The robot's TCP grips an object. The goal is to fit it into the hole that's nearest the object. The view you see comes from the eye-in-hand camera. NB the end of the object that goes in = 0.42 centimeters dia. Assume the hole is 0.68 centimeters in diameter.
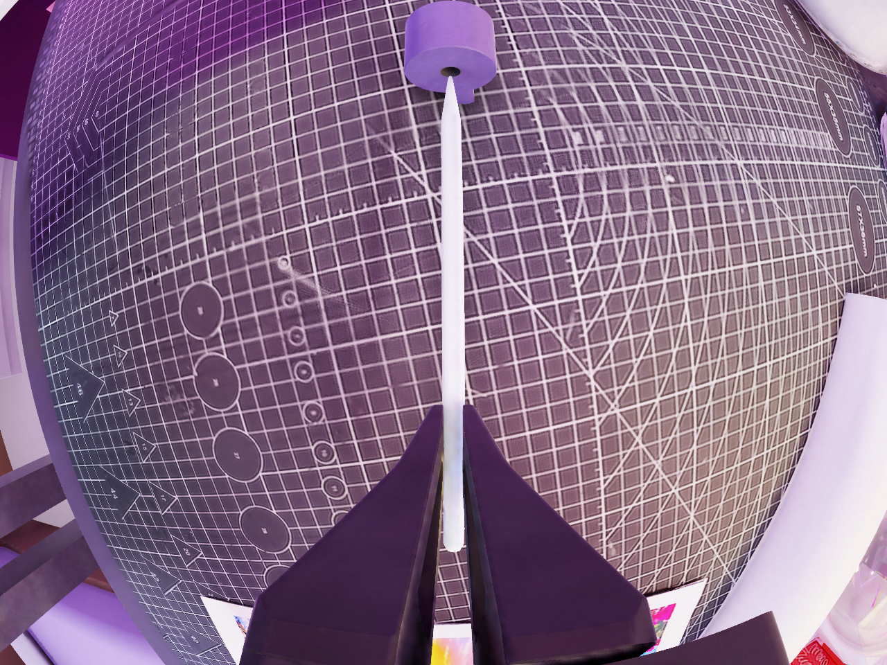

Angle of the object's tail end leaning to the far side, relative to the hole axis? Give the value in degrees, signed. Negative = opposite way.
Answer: -7
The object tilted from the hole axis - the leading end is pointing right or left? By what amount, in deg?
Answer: 0°
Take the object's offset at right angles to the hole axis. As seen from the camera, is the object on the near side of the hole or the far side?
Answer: near
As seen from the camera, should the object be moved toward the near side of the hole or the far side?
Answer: far
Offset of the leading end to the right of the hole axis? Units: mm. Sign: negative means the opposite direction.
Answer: 0
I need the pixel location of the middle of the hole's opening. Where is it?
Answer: [450, 71]
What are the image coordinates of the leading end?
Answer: [450, 76]
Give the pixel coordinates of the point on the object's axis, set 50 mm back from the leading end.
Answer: [452, 210]
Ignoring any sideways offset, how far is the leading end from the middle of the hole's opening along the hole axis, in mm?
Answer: 3 mm
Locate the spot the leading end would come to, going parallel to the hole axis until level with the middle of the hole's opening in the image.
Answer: [450, 69]
